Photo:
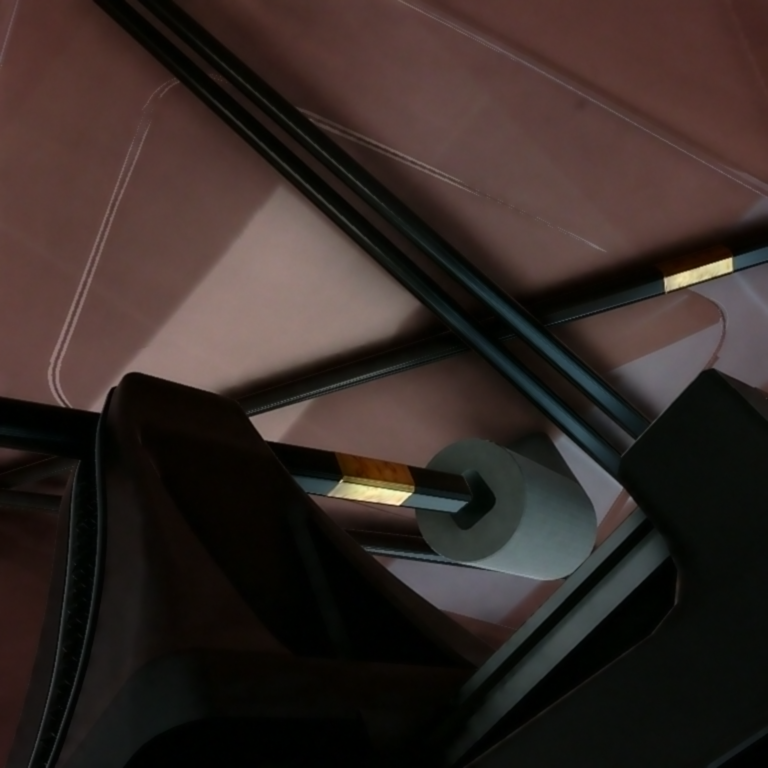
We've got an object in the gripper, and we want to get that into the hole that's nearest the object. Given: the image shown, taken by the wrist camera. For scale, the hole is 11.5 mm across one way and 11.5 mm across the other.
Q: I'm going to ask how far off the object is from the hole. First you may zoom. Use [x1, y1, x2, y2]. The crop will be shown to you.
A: [370, 420, 570, 620]
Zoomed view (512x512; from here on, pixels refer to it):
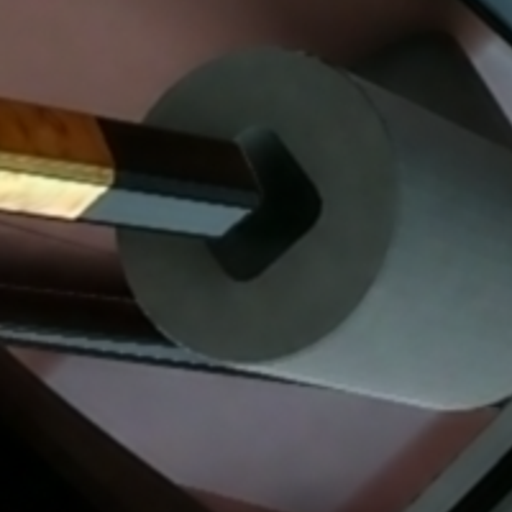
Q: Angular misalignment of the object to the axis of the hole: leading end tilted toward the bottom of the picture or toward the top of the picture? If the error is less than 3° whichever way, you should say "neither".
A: up
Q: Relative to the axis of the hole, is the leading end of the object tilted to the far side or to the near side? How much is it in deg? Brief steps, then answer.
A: Leading end at [227, 190]
10 mm back along its center line: [147, 178]
If it were straight, that would be at [170, 170]
The difference has a component of 21.4 px to the far side
At about 10.58 px/mm, that's 21.4 / 10.58 = 2.0 mm
Its tail end leans asin(2.0 / 10) = 12° that way, so its leading end points to the near side
So: 12° to the near side
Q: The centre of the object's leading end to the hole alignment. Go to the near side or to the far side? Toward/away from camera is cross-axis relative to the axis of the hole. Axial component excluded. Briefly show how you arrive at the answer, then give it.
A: Leading end at [227, 190], hole at [250, 202]
Gap along the axis ≈ 10.0 mm
Pushed straight in, it lands at [280, 209]
Its miss has a component of 30.9 px to the near side
Scale that way ≈ 10.03 px/mm
Offset = 30.9 / 10.03 = 3.1 mm
So: far side
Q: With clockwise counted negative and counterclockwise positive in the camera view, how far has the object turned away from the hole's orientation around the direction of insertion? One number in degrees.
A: -9°
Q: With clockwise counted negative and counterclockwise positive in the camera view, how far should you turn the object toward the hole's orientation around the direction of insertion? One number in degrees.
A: +9°
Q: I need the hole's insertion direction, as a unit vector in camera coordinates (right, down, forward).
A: [0.54, 0.27, 0.80]
